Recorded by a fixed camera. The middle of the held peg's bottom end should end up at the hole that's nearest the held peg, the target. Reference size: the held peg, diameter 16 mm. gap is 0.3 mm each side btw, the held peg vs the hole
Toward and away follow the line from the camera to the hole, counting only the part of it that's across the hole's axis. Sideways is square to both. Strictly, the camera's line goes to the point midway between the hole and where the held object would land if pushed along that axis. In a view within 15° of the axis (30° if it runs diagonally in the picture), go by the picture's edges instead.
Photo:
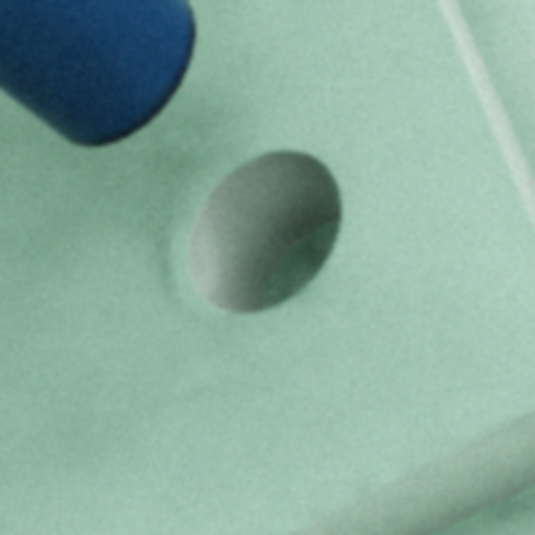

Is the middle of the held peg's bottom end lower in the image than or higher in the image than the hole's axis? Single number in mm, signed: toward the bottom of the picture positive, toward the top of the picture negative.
-2
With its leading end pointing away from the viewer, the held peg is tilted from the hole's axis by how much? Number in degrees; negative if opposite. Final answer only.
-1
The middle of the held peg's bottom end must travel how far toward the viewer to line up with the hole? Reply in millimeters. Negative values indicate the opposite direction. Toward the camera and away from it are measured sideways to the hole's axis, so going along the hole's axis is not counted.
8
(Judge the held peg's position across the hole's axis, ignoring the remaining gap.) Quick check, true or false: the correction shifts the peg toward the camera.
True
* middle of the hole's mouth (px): (262, 230)
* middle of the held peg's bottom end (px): (122, 66)
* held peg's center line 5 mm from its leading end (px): (82, 30)
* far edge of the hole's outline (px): (214, 186)
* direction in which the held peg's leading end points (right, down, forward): [0.41, 0.26, 0.87]
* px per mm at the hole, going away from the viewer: 7.9
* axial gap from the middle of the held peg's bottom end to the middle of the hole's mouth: 17 mm
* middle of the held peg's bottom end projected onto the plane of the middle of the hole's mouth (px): (233, 169)
